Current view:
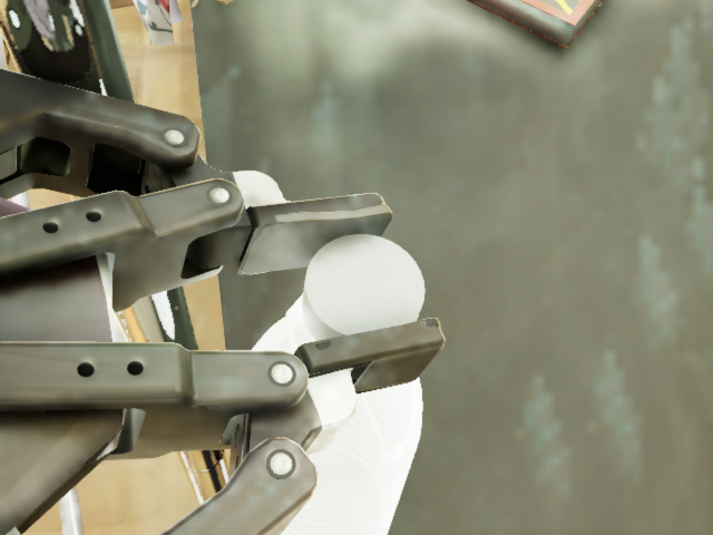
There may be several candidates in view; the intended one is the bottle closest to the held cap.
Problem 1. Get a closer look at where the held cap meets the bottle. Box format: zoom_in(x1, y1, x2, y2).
zoom_in(240, 170, 510, 440)
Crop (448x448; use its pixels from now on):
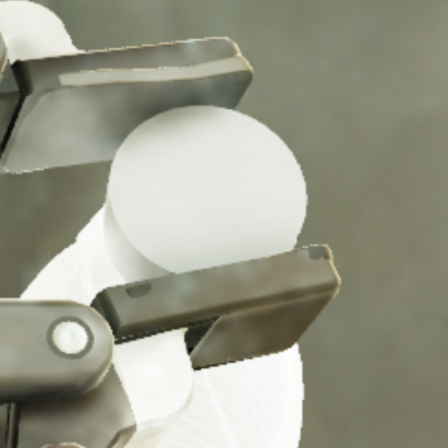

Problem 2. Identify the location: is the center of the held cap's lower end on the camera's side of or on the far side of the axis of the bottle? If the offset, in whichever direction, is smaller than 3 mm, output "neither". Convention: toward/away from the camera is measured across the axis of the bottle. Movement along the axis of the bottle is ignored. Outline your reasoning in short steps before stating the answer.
Leading end at [198, 227], bottle at [154, 254]
Gap along the axis ≈ 2.4 mm
Pushed straight on, it lands at [197, 235]
Its miss has a component of 23.0 px away from the camera
Scale that way ≈ 5.72 px/mm
Offset = 23.0 / 5.72 = 4.0 mm
So: far side

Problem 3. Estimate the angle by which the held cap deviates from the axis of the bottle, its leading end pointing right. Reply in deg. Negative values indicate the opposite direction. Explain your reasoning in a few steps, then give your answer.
Leading end at [198, 227]
10 mm back along its center line: [206, 196]
If it were straight, that would be at [201, 196]
The difference has a component of 5.2 px right
At about 6.7 px/mm, that's 5.2 / 6.7 = 0.8 mm
Its top leans asin(0.8 / 10) = 5° that way, so its leading end points left
So: -5
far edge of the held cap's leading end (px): [204, 146]
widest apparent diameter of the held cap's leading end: 190 px
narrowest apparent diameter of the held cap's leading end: 166 px
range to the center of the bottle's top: 21.4 cm
